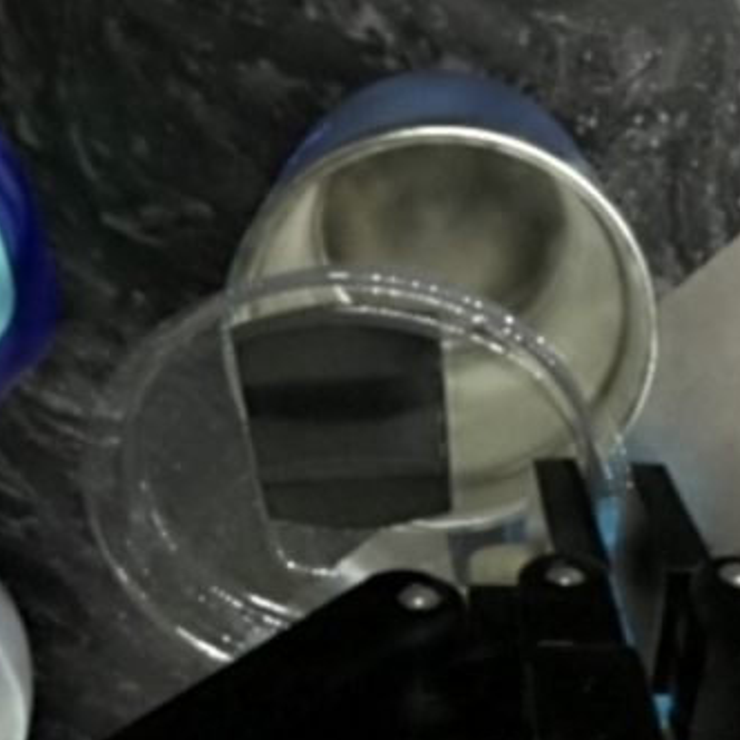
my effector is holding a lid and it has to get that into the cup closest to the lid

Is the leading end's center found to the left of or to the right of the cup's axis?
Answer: Left

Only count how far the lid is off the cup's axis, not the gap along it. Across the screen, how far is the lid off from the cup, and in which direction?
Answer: 14 mm to the left

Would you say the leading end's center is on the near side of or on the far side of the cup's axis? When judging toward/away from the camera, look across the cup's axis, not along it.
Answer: Far side

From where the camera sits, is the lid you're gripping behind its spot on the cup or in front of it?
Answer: Behind

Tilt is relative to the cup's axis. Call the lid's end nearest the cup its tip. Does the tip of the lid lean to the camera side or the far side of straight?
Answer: It leans to the camera side, by 10°.

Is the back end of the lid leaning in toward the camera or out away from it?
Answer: away

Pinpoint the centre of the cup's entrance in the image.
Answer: (441, 346)

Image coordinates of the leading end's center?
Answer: (359, 466)

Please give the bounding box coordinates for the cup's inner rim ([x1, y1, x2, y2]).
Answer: [237, 141, 645, 523]

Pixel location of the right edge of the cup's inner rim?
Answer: (645, 358)

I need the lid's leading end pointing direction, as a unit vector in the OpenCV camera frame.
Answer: [0.03, -0.62, 0.79]

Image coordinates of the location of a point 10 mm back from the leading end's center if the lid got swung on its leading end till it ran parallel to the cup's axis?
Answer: (355, 494)

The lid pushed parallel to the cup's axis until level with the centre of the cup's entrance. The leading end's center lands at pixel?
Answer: (369, 381)
